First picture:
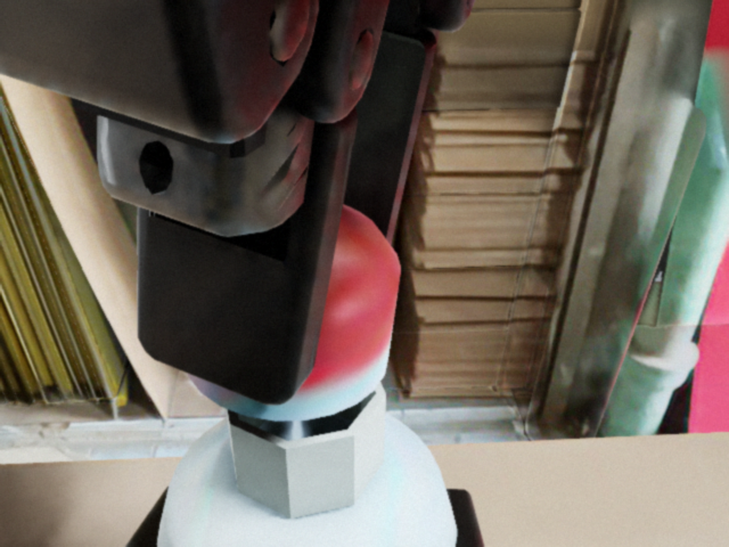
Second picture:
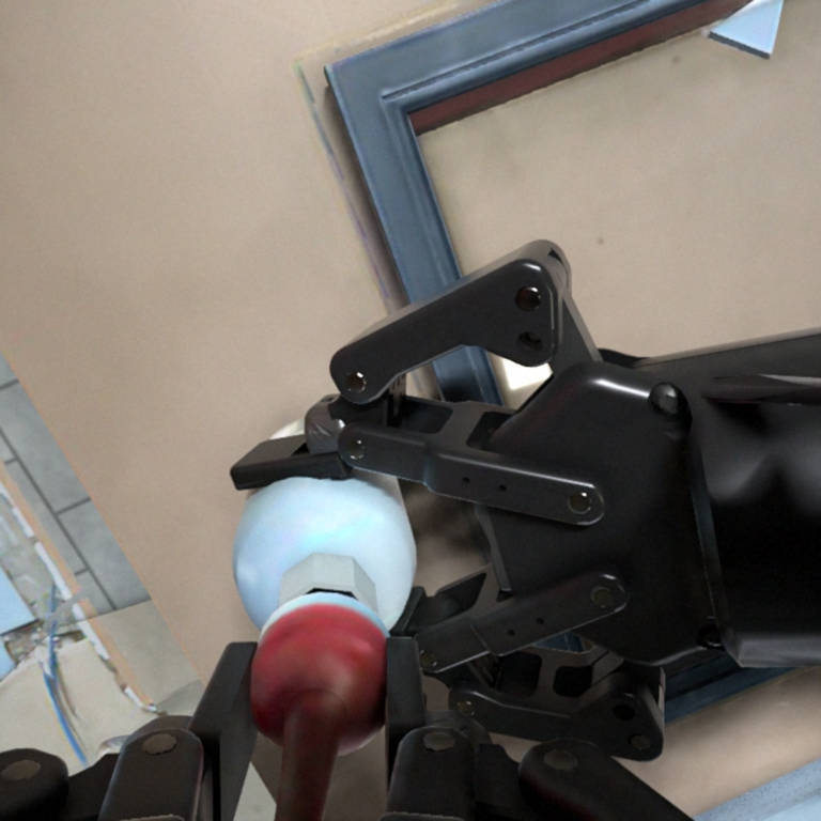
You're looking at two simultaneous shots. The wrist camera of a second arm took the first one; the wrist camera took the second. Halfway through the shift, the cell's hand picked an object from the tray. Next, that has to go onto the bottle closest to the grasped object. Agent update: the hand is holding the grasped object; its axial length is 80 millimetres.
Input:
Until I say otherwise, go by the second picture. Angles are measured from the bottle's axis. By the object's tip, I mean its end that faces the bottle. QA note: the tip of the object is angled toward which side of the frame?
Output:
Right
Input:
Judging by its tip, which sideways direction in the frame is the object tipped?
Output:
Right
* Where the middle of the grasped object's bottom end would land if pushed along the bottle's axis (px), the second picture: (325, 637)
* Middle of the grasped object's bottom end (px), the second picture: (325, 653)
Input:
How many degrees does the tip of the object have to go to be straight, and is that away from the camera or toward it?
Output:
4°, toward the camera
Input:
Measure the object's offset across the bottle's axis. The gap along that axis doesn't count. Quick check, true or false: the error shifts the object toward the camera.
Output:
False
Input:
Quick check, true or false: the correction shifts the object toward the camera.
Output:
True
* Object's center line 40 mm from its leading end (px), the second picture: (307, 773)
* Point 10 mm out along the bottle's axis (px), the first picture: (299, 335)
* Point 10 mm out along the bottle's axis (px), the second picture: (325, 654)
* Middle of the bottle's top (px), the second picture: (325, 629)
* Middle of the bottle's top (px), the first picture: (302, 385)
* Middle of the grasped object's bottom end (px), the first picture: (288, 350)
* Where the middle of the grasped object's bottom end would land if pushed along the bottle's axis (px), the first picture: (290, 382)
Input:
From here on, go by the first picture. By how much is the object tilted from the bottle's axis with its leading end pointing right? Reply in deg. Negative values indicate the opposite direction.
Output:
-6
